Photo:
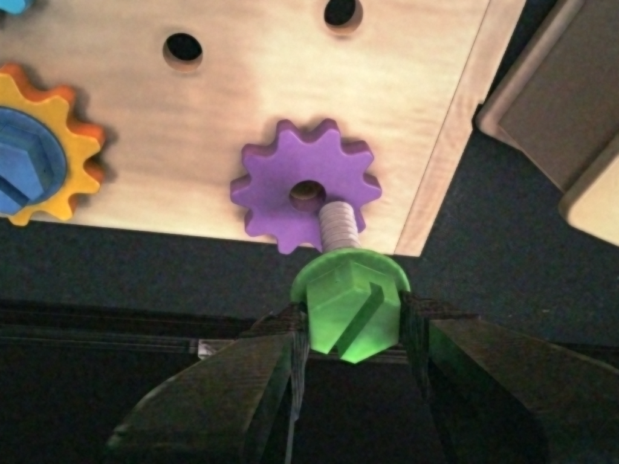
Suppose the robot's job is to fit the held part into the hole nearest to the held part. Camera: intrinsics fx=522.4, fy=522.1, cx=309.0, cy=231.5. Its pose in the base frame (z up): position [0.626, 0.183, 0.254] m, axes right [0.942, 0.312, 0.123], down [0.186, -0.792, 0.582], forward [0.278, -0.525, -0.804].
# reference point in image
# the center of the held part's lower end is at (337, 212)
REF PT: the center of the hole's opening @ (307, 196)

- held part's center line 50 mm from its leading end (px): (353, 304)
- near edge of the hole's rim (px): (303, 181)
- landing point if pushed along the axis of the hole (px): (336, 208)
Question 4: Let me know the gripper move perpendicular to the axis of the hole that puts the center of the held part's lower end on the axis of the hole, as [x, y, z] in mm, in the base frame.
[-11.9, 2.4, 0.0]
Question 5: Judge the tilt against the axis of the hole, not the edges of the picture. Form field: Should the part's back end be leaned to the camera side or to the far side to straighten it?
The back end should be leaned 4° to the far side.
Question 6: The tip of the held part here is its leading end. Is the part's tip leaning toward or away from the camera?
It's leaning away from the camera.
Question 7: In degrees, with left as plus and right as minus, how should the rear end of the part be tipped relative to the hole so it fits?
-4°
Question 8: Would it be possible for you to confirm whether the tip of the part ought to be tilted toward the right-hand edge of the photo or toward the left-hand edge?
It ought to be tilted toward the left-hand edge.
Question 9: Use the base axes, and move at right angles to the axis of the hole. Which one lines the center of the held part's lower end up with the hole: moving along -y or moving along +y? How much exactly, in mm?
+y, 2.4 mm
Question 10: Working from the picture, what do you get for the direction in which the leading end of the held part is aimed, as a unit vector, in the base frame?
[0.09, -0.02, -1.00]
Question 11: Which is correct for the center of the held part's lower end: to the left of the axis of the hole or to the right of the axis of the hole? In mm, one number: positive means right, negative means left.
8.9
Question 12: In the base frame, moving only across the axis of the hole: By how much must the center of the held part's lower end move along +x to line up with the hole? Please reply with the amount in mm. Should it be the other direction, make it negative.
-11.9
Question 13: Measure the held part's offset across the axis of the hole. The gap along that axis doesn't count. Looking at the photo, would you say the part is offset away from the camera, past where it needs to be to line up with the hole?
Yes
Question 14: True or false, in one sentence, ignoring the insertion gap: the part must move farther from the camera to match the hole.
False, it must not move farther from the camera.
